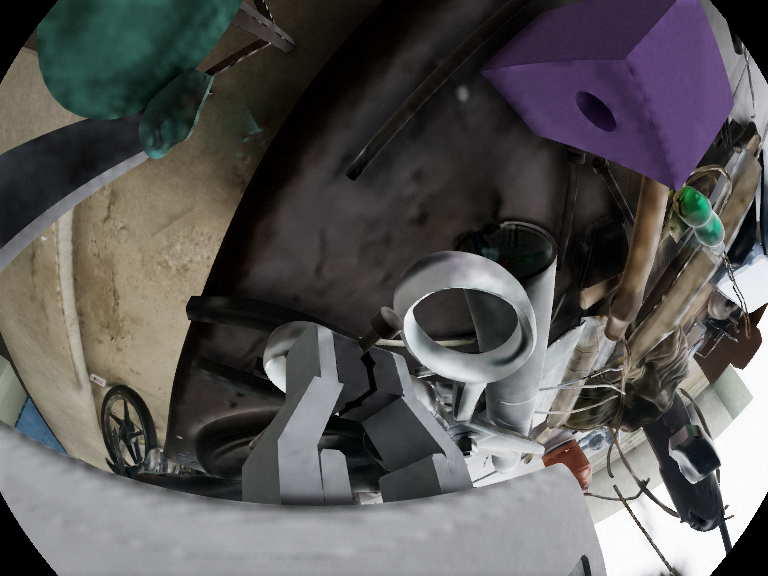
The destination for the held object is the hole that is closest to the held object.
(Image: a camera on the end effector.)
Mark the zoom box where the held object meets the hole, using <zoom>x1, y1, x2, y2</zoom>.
<zoom>280, 0, 710, 430</zoom>
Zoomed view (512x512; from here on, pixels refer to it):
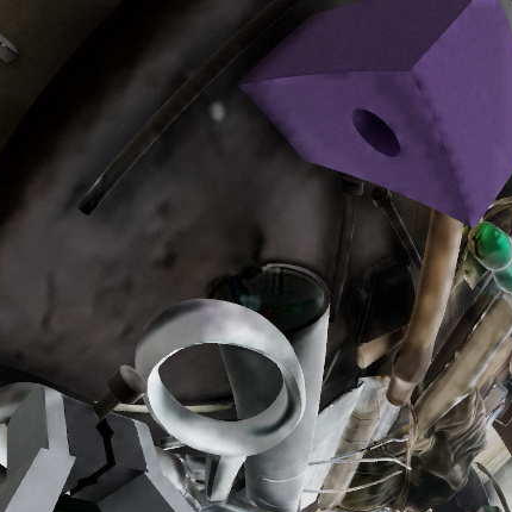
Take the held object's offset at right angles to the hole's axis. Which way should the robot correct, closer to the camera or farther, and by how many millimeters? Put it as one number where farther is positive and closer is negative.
-1.9 mm
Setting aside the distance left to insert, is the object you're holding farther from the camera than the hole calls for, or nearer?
Farther
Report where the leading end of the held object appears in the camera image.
(133, 378)
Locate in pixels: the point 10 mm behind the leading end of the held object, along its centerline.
(105, 405)
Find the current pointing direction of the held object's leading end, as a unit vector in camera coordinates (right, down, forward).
[0.63, -0.66, -0.41]
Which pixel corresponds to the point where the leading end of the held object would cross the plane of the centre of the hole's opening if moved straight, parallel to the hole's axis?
(372, 135)
